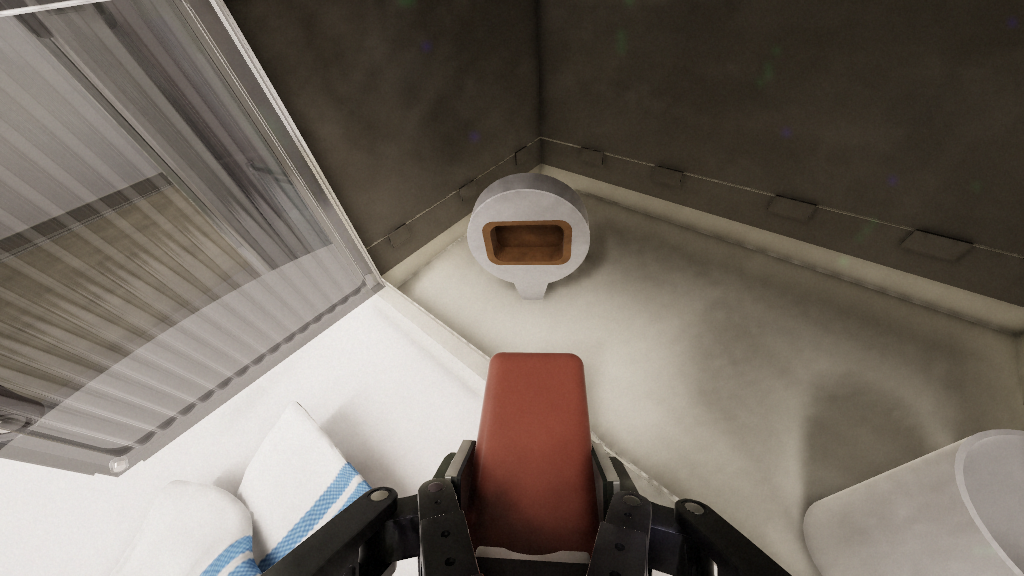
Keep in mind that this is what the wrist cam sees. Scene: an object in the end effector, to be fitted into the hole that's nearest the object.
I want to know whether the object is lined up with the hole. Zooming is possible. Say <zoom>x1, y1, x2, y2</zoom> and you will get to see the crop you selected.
<zoom>250, 56, 770, 576</zoom>
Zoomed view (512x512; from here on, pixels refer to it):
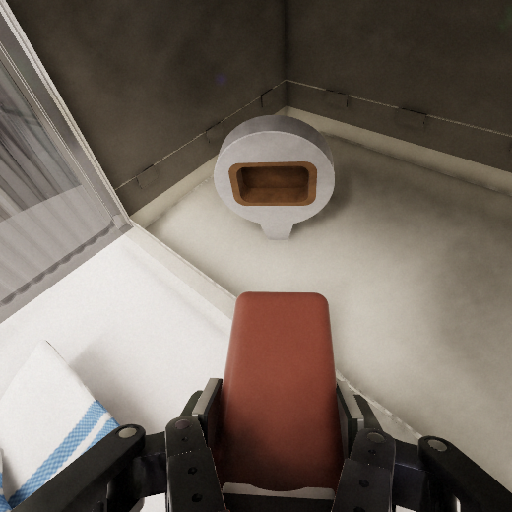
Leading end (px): (281, 303)
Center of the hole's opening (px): (273, 185)
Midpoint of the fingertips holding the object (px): (278, 392)
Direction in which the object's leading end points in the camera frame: [0.08, -0.68, 0.73]
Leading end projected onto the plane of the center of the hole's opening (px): (288, 195)
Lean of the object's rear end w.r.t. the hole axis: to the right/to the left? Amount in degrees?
1 degree right
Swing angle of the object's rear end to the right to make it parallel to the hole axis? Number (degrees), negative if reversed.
-1
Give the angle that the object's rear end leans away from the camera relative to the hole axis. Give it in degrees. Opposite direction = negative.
-6
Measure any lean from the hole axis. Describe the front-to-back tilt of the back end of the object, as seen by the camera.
Leaning toward the camera
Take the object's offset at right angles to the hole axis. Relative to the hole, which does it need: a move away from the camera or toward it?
toward
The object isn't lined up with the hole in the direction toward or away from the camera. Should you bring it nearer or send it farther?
Nearer
